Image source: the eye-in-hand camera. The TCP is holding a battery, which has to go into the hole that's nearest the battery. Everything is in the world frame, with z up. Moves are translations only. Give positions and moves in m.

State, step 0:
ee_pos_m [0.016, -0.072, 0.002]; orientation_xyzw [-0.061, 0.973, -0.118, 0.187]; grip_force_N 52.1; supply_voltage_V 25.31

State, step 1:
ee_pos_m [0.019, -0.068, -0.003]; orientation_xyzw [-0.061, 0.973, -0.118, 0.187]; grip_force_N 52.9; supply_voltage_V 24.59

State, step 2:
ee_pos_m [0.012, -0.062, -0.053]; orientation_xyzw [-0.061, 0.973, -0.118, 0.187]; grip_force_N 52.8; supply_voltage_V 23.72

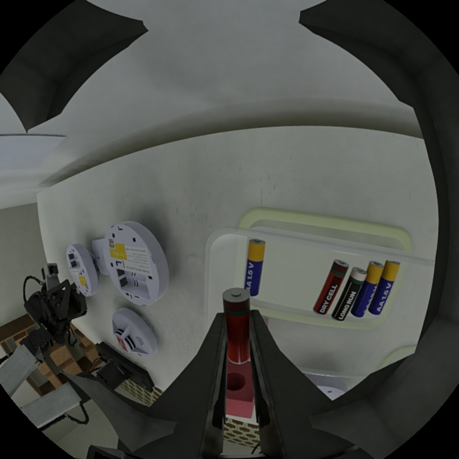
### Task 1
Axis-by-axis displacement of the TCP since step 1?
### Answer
[-0.007, 0.006, -0.050]
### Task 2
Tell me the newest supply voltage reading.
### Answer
23.72 V
